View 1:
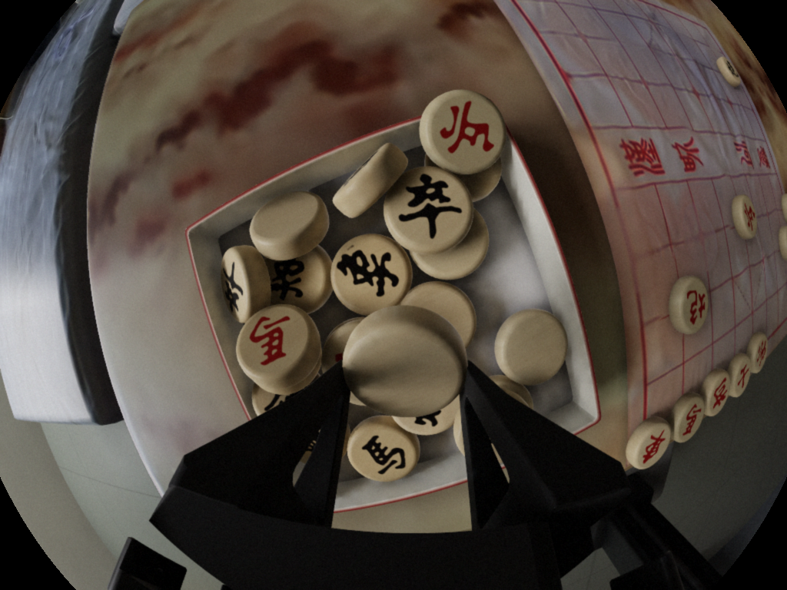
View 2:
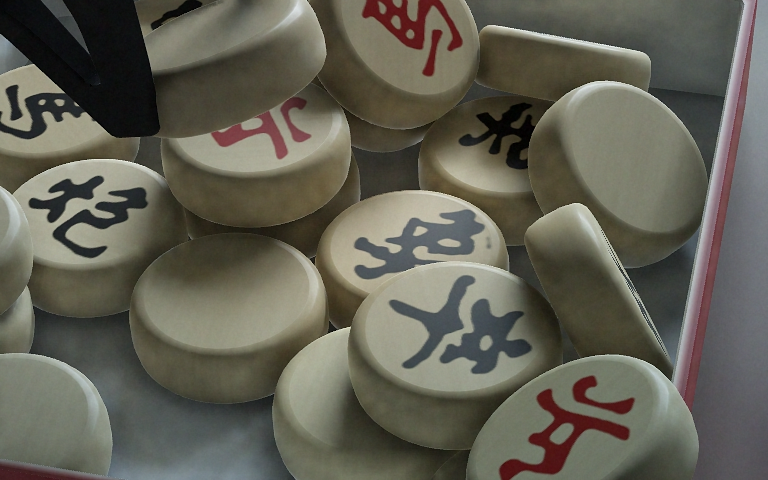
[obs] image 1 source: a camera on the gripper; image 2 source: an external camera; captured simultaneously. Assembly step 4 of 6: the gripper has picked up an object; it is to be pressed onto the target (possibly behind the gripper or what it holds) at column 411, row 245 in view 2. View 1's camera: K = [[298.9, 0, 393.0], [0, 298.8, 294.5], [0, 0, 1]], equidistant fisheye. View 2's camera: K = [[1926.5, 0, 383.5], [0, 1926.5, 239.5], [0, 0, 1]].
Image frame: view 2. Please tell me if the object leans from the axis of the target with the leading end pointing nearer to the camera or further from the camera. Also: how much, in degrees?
nearer, 17 degrees

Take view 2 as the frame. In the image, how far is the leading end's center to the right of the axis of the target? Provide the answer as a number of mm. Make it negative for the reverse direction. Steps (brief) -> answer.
Leading end at [234, 94], target at [411, 245]
Gap along the axis ≈ 44.6 mm
Pushed straight on, it lands at [249, 245]
Its miss has a component of 161.4 px to the left
Scale that way ≈ 4.23 px/mm
Offset = 161.4 / 4.23 = 38.2 mm
=> -38.2

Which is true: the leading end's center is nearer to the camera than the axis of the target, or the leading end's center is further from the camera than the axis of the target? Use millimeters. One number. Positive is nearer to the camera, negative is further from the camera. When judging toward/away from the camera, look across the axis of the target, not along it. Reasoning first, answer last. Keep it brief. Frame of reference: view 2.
Leading end at [234, 94], target at [411, 245]
Gap along the axis ≈ 44.6 mm
Pushed straight on, it lands at [249, 245]
Its miss has a component of 9.8 px further from the camera
Scale that way ≈ 2.77 px/mm
Offset = 9.8 / 2.77 = 3.5 mm
=> -3.5
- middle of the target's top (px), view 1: [369, 274]
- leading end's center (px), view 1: [406, 352]
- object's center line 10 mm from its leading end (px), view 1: [404, 369]
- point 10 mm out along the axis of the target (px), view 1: [366, 273]
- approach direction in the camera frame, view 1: [0.06, -0.04, 1.00]
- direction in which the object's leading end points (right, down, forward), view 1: [0.09, -0.44, 0.90]
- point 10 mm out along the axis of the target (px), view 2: [410, 213]
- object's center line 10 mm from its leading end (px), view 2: [218, 53]
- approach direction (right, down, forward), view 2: [0.03, 0.76, 0.65]
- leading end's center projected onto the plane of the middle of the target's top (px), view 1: [408, 333]
